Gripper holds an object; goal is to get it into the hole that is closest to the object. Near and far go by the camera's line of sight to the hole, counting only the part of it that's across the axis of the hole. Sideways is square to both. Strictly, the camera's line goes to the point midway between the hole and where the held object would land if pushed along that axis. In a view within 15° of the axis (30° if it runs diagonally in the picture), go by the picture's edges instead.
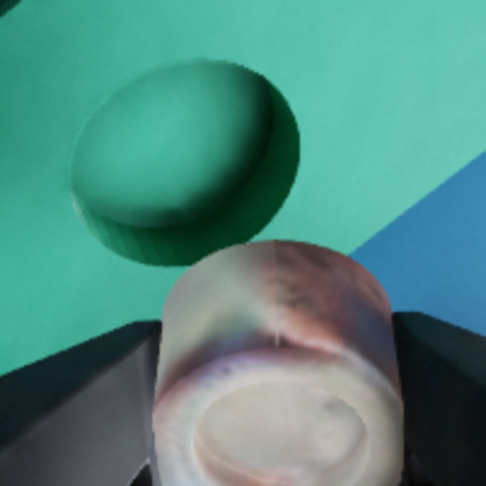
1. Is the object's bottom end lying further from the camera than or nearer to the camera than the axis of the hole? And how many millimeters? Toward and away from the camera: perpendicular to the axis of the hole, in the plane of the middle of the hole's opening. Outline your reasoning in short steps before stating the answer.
Leading end at (278, 331), hole at (188, 169)
Gap along the axis ≈ 30.4 mm
Pushed straight in, it lands at (186, 171)
Its miss has a component of 1.2 px further from the camera
Scale that way ≈ 7.28 px/mm
Offset = 1.2 / 7.28 = 0.2 mm
=> further, 0.2 mm
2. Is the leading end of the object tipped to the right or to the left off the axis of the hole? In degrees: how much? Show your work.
Leading end at (278, 331)
10 mm back along its center line: (278, 407)
If it were straight, that would be at (318, 400)
The difference has a component of 37.7 px to the left
At about 11.56 px/mm, that's 37.7 / 11.56 = 3.3 mm
Its rear end leans asin(3.3 / 10) = 19° that way, so its leading end points to the right
=> right, 19°
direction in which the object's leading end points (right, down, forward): [-0.05, -0.61, 0.79]
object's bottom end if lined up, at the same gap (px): (280, 328)
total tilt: 20°
